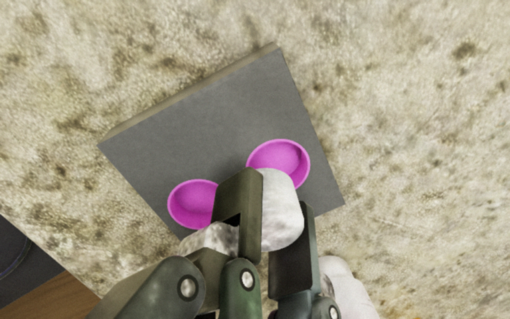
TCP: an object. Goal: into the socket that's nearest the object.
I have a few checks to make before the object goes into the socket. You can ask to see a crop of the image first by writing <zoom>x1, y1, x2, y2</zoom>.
<zoom>170, 70, 350, 250</zoom>
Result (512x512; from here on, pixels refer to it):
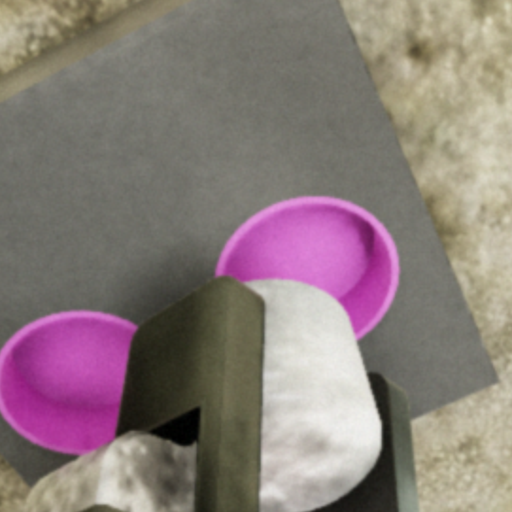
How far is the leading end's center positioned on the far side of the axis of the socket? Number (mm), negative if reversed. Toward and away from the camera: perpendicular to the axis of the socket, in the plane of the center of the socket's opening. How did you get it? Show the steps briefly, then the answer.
Leading end at (262, 347), socket at (307, 281)
Gap along the axis ≈ 20.0 mm
Pushed straight in, it lands at (249, 283)
Its miss has a component of 13.0 px nearer to the camera
Scale that way ≈ 4.77 px/mm
Offset = 13.0 / 4.77 = 2.7 mm
Answer: -2.7
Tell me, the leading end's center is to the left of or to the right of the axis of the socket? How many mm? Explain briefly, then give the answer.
Leading end at (262, 347), socket at (307, 281)
Gap along the axis ≈ 20.0 mm
Pushed straight in, it lands at (249, 283)
Its miss has a component of 56.6 px to the left
Scale that way ≈ 5.6 px/mm
Offset = 56.6 / 5.6 = 10.1 mm
Answer: left, 10.1 mm
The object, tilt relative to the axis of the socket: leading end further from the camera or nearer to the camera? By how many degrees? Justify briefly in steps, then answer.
If it were straight, the object would be seen about 36° from end-on
It's seen about 46° from end-on
Its rear end leans 46 - 36 = 10° further from the camera, so its leading end points nearer to the camera
Answer: nearer, 10 degrees
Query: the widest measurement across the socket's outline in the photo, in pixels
172 px
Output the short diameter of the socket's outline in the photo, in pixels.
145 px
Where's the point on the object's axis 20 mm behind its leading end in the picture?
(281, 451)
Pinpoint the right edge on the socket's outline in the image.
(391, 259)
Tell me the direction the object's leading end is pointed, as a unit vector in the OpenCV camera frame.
[-0.11, -0.63, 0.77]
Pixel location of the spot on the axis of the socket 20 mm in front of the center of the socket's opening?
(328, 345)
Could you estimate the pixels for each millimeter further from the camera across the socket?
4.7
